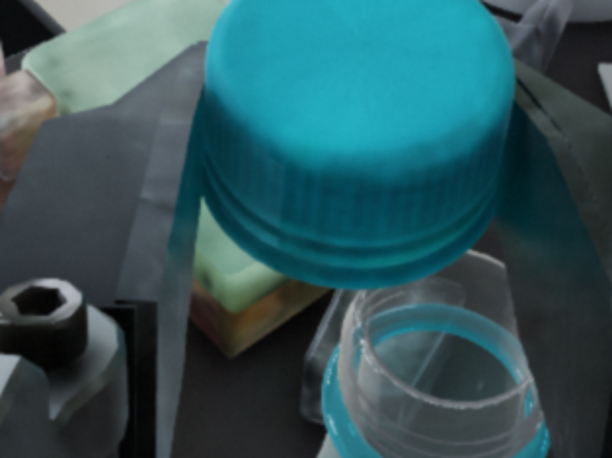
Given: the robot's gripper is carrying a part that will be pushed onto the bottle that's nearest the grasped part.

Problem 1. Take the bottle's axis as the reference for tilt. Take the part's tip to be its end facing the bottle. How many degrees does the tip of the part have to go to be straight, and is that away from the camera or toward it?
5°, toward the camera

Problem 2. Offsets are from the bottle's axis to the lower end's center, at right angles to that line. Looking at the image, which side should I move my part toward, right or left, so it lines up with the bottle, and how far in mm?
Right, 14.4 mm

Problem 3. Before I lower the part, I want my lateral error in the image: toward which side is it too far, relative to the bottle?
The left.
